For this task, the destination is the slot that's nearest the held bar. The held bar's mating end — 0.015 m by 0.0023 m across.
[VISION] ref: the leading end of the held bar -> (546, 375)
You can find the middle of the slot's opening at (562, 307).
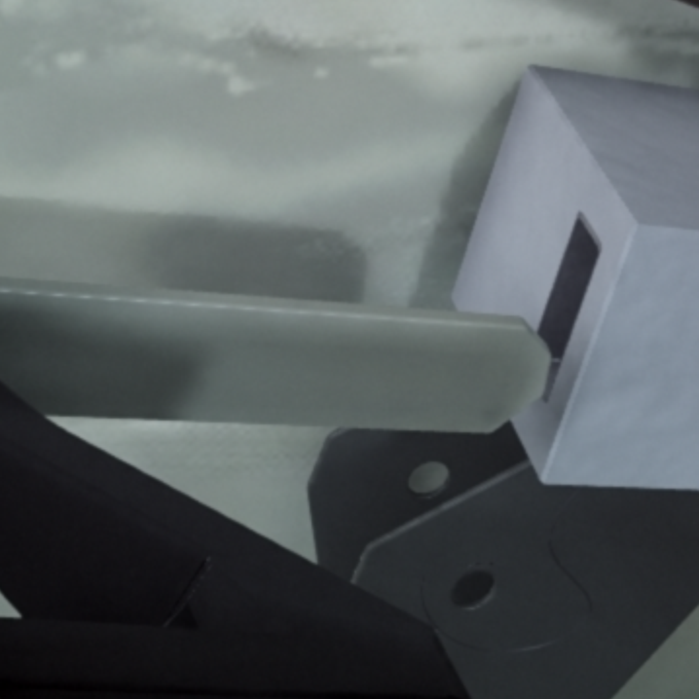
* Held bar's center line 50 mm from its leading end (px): (94, 347)
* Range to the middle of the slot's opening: 23.4 cm
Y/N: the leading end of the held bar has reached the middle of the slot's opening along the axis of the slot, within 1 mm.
No
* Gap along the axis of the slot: 5.7 mm
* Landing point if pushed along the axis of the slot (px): (592, 378)
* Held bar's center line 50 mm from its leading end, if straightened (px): (90, 345)
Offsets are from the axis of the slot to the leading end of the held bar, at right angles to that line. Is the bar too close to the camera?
Yes.
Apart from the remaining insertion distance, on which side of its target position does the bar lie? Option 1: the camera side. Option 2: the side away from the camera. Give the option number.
1
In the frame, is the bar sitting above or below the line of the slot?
Below
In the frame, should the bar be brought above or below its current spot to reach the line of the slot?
Above
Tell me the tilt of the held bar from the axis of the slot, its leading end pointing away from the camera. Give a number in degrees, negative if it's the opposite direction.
+2
